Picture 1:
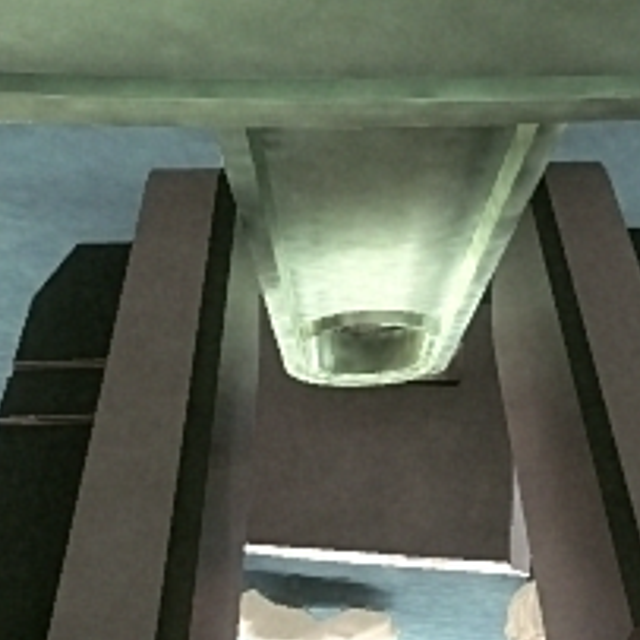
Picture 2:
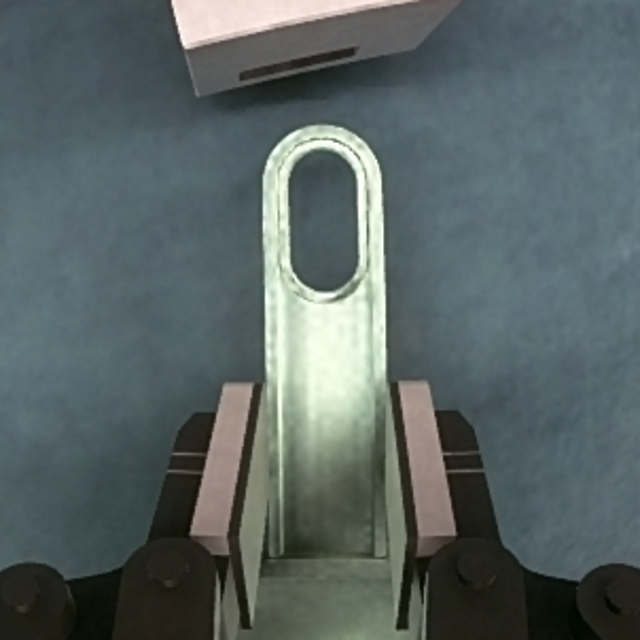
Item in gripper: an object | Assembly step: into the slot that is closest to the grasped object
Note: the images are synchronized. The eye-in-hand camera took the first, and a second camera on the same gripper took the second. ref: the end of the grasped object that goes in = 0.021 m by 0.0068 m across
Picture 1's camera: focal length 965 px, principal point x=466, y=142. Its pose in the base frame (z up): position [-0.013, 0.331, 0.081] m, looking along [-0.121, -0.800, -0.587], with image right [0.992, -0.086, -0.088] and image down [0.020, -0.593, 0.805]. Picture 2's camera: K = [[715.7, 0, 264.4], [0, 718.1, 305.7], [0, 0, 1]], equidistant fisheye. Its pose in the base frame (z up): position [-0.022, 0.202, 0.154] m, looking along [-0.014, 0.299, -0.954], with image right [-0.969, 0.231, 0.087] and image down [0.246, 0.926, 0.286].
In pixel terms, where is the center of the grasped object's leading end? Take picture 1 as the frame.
x=365, y=360
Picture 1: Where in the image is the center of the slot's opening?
x=388, y=355
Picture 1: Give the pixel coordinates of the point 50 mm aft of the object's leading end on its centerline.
x=378, y=231
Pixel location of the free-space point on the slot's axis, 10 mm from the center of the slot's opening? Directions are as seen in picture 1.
x=375, y=339
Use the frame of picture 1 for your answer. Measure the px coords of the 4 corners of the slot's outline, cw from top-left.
x=318, y=325, x=465, y=331, x=461, y=387, x=310, y=379
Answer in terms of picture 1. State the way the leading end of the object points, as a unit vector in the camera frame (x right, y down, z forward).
[-0.12, 0.43, 0.90]
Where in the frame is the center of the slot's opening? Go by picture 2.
x=298, y=63
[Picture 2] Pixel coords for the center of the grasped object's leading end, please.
x=320, y=126
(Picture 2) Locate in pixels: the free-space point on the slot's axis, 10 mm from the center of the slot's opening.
x=312, y=115
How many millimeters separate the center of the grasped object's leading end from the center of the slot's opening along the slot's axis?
12.6 mm
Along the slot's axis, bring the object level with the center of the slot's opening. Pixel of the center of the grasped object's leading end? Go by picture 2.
x=302, y=58
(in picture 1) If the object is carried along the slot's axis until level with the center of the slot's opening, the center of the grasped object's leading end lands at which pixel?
x=382, y=379
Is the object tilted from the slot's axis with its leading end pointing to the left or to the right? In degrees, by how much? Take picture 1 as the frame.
left, 12°
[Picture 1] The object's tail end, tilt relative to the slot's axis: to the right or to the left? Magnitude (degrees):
right, 12°
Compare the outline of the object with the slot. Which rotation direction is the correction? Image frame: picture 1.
Clockwise
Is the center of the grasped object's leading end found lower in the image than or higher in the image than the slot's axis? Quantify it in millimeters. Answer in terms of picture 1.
lower, 3.5 mm
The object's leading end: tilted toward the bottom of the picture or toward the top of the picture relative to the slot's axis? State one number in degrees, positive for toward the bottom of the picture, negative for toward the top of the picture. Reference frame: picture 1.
1
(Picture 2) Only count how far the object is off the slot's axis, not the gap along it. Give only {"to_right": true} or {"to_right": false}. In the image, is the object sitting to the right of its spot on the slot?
{"to_right": true}
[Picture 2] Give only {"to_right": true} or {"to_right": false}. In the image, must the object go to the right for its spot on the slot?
{"to_right": false}
